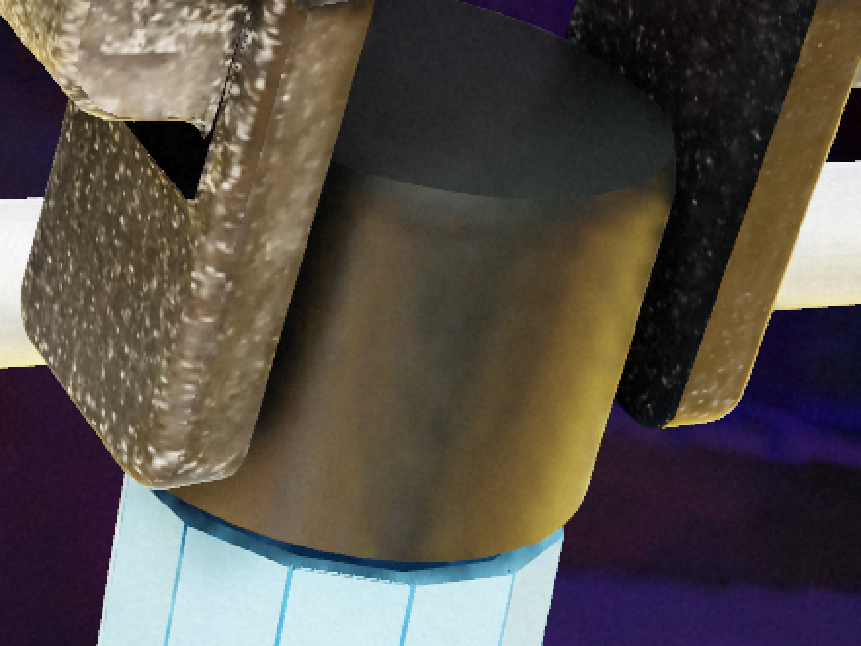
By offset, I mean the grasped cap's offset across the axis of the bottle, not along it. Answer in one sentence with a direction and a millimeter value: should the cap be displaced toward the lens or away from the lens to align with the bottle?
It should be displaced 1 mm toward the lens.
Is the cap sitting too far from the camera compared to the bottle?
Yes
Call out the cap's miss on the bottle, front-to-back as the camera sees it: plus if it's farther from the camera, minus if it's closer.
+1 mm
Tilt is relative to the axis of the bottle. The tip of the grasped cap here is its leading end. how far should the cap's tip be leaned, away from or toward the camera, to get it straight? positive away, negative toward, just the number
-4°
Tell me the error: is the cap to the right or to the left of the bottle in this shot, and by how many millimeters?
To the left, 2 millimeters
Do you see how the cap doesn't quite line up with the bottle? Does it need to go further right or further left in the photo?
It needs to go further right.
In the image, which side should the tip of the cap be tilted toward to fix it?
Right
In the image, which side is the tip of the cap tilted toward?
Left
